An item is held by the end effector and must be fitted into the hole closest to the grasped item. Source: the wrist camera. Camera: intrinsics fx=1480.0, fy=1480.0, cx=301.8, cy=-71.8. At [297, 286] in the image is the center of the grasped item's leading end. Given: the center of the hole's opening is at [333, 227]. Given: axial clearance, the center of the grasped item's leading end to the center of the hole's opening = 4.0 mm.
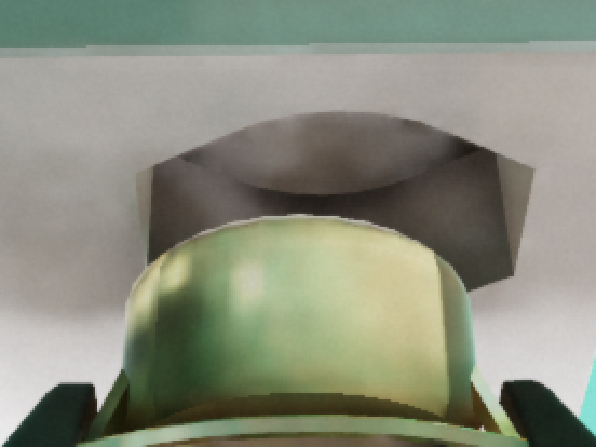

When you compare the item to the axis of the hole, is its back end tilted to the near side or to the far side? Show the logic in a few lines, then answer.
If it were straight, the item would be seen about 57° from end-on
It's seen about 62° from end-on
Its back end leans 62 - 57 = 5° to the far side, so its leading end points to the near side
=> Far side

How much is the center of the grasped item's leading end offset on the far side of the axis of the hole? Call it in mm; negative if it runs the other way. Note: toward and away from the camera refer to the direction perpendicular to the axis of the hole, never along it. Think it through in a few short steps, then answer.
Leading end at [297, 286], hole at [333, 227]
Gap along the axis ≈ 4.0 mm
Pushed straight in, it lands at [296, 243]
Its miss has a component of 15.2 px to the far side
Scale that way ≈ 7.33 px/mm
Offset = 15.2 / 7.33 = 2.1 mm
=> +2.1

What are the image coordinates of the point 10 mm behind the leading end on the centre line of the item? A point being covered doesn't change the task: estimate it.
[299, 410]

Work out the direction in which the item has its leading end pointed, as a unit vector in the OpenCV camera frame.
[-0.02, -0.75, 0.66]

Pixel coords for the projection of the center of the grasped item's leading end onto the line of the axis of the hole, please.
[335, 270]

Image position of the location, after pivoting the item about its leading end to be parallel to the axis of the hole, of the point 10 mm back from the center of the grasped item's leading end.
[300, 404]

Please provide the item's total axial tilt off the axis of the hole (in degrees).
5°
